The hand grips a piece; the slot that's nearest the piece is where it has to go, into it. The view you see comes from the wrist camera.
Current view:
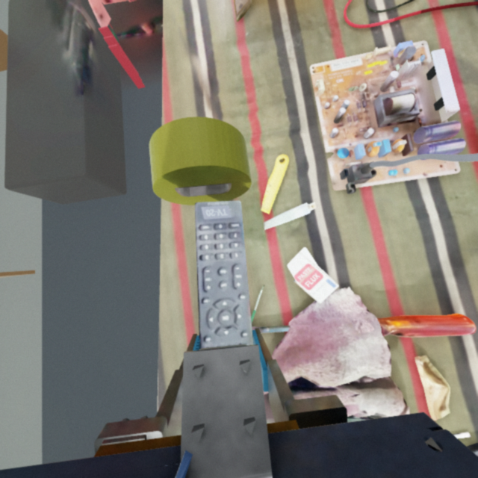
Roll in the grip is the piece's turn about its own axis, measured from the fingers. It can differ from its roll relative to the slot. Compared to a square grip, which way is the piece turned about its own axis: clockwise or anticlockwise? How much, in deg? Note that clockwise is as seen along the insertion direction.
clockwise, 1.4°
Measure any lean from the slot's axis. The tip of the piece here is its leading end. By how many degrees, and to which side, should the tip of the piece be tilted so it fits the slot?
3.4° to the left
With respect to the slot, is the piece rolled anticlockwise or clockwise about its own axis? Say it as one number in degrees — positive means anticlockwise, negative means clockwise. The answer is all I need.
-0.4
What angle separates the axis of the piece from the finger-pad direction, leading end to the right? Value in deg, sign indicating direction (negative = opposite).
-0.6
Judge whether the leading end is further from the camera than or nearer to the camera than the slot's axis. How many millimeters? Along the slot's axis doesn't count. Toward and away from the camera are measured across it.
Hard to tell from this view: probably between 15.0 mm nearer and 4.0 mm nearer. I'd look again from closer, or from another side.
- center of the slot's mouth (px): (204, 190)
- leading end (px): (218, 204)
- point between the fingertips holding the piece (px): (226, 340)
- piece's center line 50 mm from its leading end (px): (221, 255)
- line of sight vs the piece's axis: 72.4°
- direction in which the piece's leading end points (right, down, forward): [-0.07, -0.99, 0.11]
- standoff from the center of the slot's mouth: 17.6 mm
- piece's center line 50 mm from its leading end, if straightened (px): (224, 255)
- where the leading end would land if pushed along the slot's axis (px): (216, 186)
